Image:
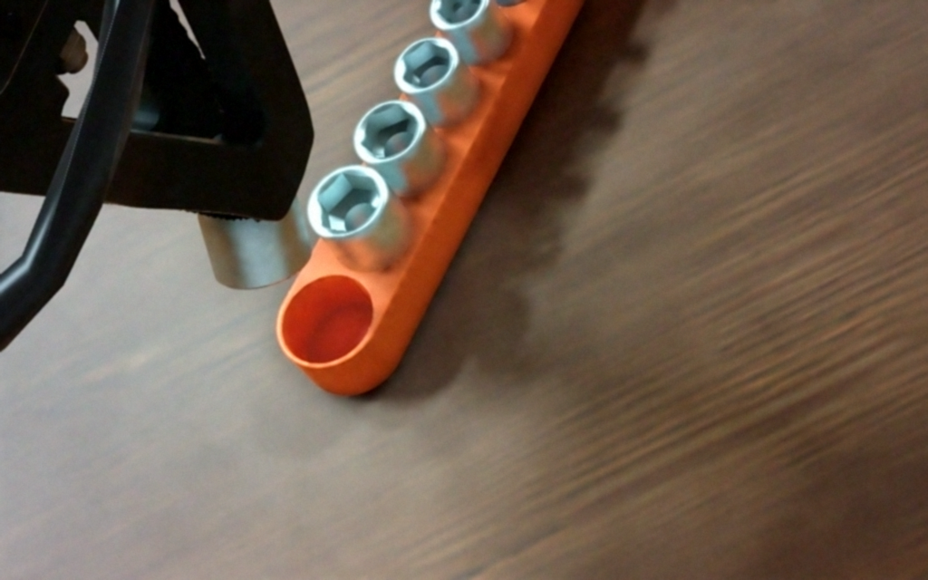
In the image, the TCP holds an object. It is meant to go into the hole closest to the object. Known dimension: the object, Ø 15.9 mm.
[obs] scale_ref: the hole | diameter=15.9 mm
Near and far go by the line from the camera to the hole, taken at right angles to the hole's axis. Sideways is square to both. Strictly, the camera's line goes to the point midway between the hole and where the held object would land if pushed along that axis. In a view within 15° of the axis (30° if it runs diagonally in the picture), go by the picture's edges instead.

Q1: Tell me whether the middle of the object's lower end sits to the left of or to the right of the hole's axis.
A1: left

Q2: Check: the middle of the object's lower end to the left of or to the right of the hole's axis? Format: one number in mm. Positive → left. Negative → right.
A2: +1.9

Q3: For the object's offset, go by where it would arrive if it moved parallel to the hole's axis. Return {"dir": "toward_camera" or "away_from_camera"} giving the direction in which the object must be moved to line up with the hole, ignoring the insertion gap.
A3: {"dir": "toward_camera"}

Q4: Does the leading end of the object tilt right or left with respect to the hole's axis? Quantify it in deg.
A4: 23 deg left

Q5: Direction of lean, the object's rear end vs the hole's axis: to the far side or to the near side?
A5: far side

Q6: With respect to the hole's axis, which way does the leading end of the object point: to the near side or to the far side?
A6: near side

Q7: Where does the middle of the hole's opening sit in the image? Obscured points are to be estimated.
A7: [327, 318]

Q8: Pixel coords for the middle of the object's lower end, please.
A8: [264, 265]

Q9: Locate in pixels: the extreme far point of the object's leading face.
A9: [241, 251]

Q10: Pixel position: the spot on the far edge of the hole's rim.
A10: [300, 289]

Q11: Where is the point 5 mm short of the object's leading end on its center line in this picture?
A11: [256, 238]

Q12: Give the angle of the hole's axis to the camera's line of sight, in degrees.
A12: 36

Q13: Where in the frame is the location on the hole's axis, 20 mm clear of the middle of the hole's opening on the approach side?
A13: [276, 262]

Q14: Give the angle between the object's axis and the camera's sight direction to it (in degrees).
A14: 64

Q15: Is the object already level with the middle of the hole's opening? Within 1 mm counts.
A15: no

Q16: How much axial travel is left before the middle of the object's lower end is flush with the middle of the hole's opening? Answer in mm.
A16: 17.7 mm

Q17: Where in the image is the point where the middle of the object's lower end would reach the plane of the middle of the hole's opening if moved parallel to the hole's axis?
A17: [308, 315]

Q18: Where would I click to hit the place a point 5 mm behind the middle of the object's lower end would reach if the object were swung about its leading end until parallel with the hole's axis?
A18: [250, 250]
